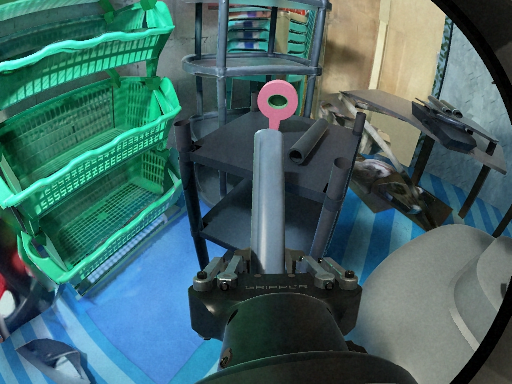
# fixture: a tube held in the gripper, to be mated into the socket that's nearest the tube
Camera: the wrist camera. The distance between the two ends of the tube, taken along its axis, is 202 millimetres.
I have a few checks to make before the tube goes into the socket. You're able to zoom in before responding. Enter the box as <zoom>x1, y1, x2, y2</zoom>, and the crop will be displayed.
<zoom>190, 70, 380, 260</zoom>
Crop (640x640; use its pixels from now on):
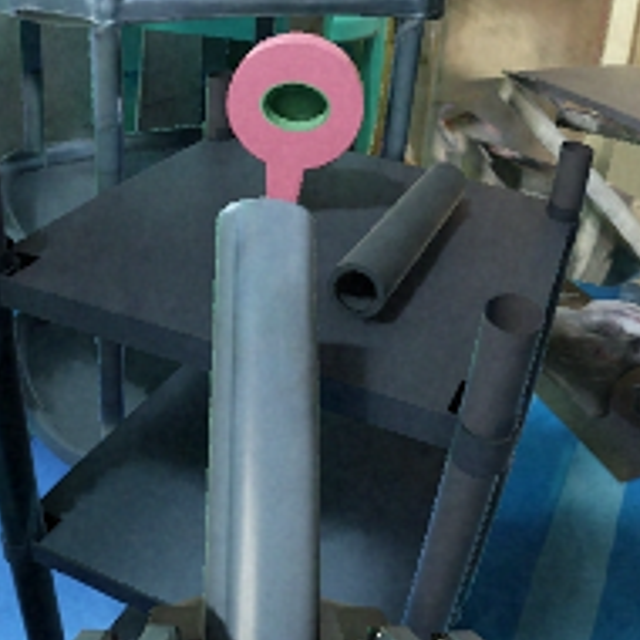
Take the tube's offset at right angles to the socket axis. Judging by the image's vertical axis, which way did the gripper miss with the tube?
Up
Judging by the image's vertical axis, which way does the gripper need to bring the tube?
Down
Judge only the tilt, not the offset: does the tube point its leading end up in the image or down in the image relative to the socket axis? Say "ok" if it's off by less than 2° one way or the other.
Up
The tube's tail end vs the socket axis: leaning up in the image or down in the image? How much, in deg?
Down, 29°
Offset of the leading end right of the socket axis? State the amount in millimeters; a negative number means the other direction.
+0.3
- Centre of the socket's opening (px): x=295, y=106
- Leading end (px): x=265, y=219
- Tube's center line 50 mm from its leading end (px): x=265, y=345
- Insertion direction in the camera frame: [0.14, -0.58, 0.80]
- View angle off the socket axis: 15°
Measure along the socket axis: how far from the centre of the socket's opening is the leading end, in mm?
Hard to tell from nearly end-on: about 147 to 193 mm. A side view would help.
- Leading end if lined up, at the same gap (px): x=264, y=227
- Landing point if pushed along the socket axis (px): x=296, y=101
